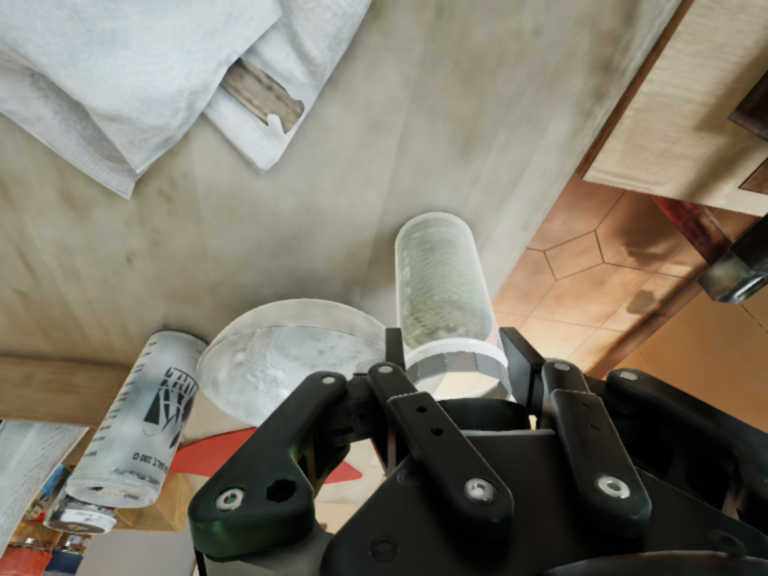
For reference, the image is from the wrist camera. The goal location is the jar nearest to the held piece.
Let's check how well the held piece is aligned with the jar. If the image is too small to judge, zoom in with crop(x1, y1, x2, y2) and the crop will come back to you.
crop(350, 300, 560, 510)
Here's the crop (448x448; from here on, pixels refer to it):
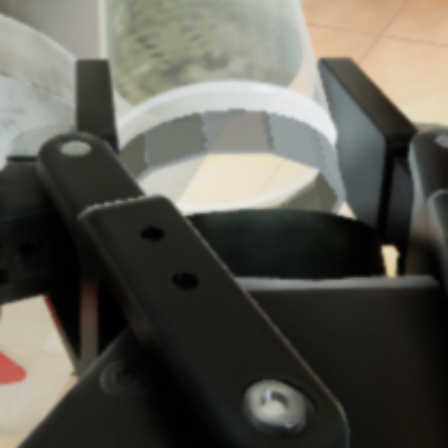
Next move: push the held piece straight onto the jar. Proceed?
No. Tilt the held piece's tail end 12° to the near side, pivoting on its leading end. Then slide it straight on.
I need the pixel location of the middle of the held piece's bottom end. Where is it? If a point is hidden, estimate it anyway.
(235, 248)
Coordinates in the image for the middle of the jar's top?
(225, 211)
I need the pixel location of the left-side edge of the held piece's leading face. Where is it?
(99, 257)
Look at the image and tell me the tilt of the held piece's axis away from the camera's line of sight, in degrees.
77°
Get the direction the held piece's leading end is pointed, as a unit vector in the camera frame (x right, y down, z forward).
[-0.01, -0.84, 0.55]
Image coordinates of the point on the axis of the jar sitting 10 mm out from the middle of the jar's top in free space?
(233, 262)
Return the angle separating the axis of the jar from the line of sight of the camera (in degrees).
62°
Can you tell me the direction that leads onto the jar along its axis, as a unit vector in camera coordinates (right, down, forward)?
[0.00, -0.71, 0.71]
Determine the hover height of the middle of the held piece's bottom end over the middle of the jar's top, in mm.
7.8 mm
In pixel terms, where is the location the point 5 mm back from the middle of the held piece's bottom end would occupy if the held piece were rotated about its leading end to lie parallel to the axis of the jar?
(239, 275)
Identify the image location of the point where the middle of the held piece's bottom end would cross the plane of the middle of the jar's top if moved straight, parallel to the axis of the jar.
(229, 209)
